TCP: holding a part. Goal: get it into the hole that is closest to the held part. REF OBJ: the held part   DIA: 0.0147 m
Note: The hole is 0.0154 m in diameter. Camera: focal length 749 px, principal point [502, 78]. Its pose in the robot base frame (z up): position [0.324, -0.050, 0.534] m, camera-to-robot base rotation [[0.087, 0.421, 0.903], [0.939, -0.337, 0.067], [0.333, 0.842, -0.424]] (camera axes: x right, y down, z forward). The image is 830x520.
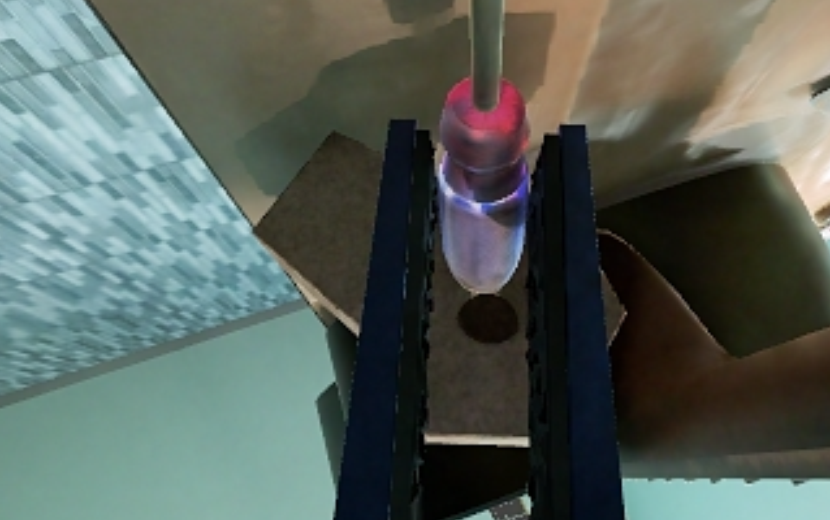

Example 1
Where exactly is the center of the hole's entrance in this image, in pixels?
[490, 306]
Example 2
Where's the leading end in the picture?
[482, 264]
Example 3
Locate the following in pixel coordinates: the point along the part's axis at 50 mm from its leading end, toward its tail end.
[484, 129]
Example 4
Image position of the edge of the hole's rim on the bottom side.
[490, 344]
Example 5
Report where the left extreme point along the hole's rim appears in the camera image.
[454, 306]
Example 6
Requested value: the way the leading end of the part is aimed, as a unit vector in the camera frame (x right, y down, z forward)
[-0.03, 0.58, 0.81]
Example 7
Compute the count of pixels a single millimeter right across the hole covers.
4.7
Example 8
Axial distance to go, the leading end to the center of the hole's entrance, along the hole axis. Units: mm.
Hard to tell from nearly end-on: roughly 6 to 24 mm. A side view would settle it.
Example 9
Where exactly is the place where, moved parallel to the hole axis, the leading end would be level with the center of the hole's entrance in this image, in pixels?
[480, 285]
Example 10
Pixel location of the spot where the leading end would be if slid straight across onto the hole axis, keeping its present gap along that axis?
[494, 287]
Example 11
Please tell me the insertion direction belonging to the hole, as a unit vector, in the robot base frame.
[0.99, -0.14, 0.00]
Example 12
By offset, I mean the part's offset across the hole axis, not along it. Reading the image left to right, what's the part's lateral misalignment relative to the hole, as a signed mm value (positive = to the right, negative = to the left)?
-2 mm
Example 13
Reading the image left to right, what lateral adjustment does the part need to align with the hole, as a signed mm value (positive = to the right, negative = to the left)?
+2 mm
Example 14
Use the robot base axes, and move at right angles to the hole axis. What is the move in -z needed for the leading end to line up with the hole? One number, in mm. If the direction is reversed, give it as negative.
-5
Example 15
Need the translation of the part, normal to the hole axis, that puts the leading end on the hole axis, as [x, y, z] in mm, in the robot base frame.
[0.1, 0.7, 4.9]
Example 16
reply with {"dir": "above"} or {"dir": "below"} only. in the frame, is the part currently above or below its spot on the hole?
{"dir": "above"}
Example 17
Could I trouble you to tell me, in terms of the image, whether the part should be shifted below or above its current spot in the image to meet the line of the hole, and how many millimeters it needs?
Below, 4 mm
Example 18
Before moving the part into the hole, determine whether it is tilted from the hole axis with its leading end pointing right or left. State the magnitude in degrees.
Right, 1.2°
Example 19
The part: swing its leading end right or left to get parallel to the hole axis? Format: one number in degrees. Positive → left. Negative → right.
1.2
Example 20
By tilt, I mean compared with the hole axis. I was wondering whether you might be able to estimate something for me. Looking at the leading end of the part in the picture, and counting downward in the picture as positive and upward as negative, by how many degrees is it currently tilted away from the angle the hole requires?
+8.0°
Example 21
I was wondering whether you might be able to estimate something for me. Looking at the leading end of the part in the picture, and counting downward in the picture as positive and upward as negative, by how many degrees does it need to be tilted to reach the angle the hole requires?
-8.0°
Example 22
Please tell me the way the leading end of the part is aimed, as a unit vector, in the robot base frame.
[0.98, -0.17, 0.14]
